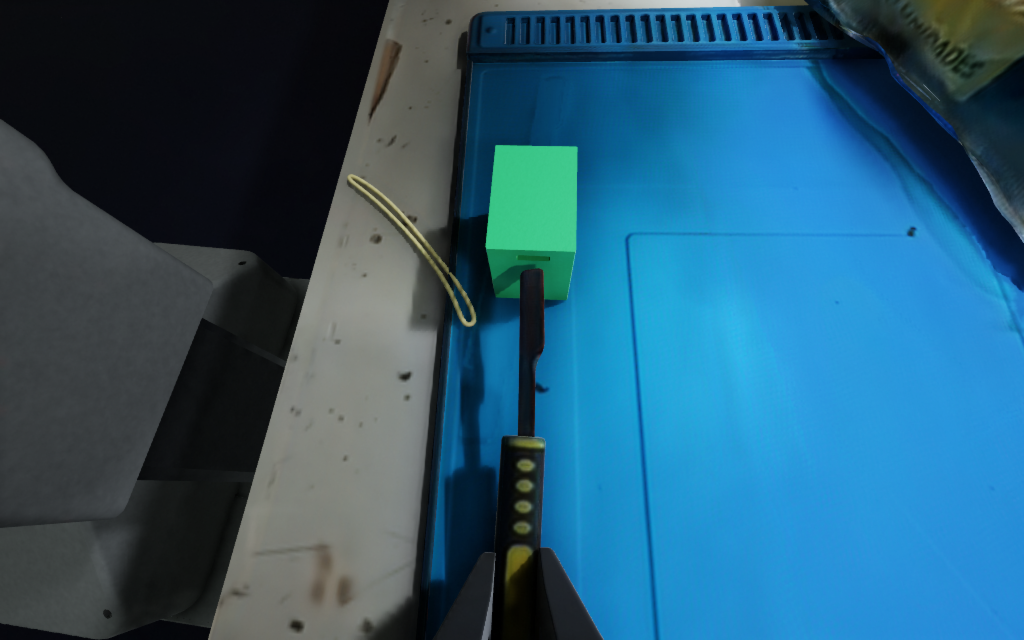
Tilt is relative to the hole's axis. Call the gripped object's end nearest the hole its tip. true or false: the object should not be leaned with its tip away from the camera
false
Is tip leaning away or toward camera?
toward
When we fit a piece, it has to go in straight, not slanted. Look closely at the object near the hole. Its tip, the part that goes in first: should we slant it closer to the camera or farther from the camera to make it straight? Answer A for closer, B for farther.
B
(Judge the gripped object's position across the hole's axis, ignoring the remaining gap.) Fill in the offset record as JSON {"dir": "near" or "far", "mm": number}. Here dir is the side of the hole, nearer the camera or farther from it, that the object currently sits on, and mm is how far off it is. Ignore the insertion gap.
{"dir": "far", "mm": 1.6}
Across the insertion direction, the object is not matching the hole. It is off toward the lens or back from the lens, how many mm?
Back from the lens, 1.6 mm.
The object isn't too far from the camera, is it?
Yes, it is.
